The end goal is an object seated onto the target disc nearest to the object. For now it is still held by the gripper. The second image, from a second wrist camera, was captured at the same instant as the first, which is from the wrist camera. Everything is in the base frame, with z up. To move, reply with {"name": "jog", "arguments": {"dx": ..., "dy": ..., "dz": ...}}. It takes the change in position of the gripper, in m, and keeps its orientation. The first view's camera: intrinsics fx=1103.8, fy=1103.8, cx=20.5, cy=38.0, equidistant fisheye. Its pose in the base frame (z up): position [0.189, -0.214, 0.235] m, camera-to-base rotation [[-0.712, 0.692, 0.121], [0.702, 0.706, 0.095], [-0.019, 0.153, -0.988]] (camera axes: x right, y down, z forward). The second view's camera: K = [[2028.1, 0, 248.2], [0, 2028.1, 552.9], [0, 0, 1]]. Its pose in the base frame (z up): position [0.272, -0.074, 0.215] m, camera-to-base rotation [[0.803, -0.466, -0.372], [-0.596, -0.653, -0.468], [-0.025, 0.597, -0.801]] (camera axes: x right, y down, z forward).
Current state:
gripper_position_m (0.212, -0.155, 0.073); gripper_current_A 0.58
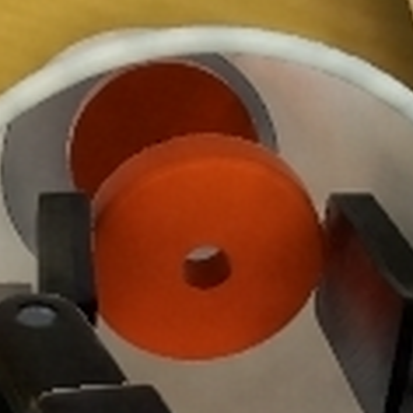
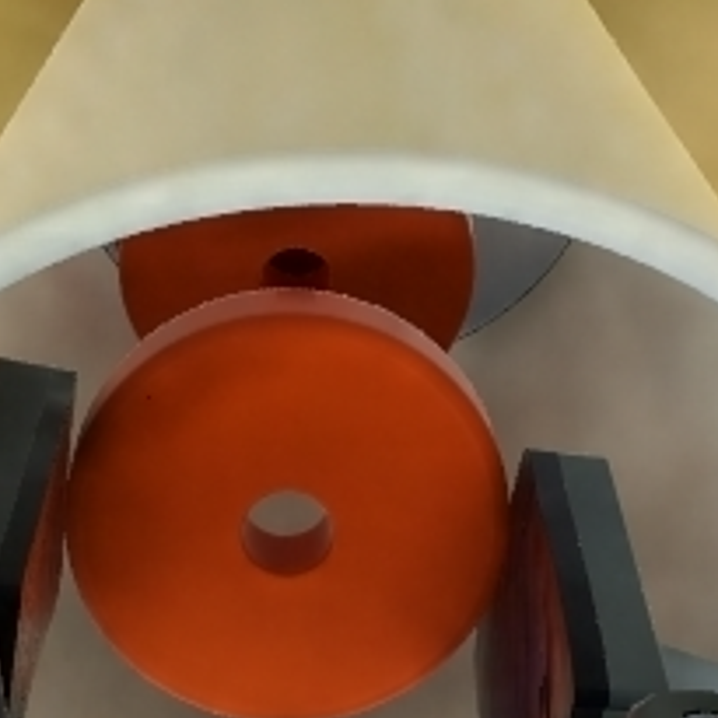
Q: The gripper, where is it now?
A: (0.212, -0.155, 0.073)
